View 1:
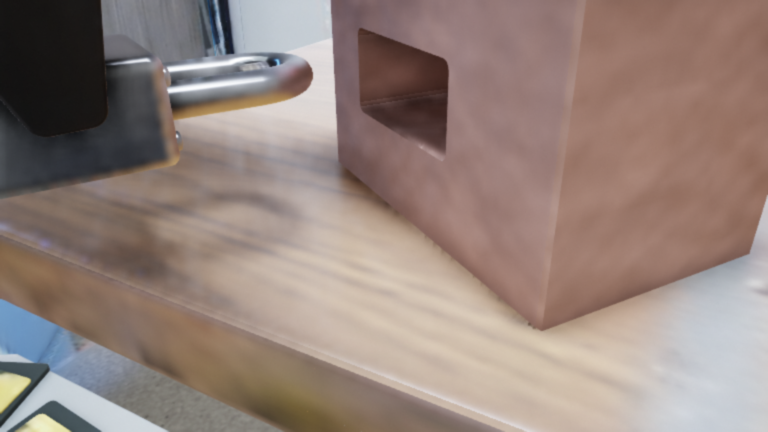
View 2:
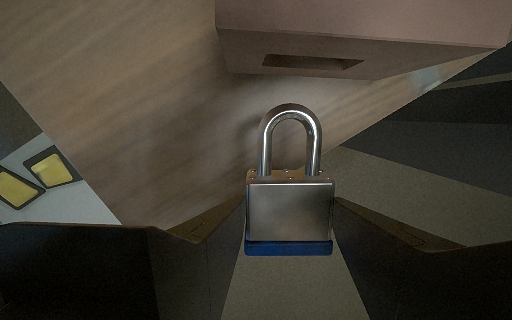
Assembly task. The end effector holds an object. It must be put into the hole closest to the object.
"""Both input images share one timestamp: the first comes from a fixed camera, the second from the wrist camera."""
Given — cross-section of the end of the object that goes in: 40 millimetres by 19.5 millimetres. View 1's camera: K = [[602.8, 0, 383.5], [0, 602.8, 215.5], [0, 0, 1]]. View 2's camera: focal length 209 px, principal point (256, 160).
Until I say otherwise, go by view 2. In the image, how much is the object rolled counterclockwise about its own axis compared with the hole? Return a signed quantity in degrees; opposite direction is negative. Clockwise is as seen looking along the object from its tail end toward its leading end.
4
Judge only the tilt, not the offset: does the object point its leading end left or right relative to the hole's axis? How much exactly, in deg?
2° left
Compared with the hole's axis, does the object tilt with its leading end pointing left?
yes
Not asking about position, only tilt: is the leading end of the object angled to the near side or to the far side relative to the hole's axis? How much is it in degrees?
1° to the near side
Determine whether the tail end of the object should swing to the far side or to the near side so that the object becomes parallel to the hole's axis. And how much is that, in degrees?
1° to the near side
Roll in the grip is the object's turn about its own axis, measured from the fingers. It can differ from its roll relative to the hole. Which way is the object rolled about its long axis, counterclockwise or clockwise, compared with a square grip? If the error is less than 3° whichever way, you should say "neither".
clockwise
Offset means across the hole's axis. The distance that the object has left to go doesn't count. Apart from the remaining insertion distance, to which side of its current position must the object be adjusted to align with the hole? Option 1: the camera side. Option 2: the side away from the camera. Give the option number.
2
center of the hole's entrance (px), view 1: (397, 89)
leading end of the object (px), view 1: (307, 69)
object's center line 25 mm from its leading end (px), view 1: (194, 85)
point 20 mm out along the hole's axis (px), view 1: (314, 101)
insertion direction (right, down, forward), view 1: [0.89, -0.22, 0.40]
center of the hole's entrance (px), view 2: (309, 63)
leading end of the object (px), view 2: (290, 102)
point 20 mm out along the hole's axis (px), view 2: (305, 108)
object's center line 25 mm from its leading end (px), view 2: (288, 157)
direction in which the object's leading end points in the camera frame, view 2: [0.00, -0.98, -0.21]
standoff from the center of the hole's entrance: 18.1 mm
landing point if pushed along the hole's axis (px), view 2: (293, 59)
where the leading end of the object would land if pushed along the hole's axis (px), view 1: (380, 59)
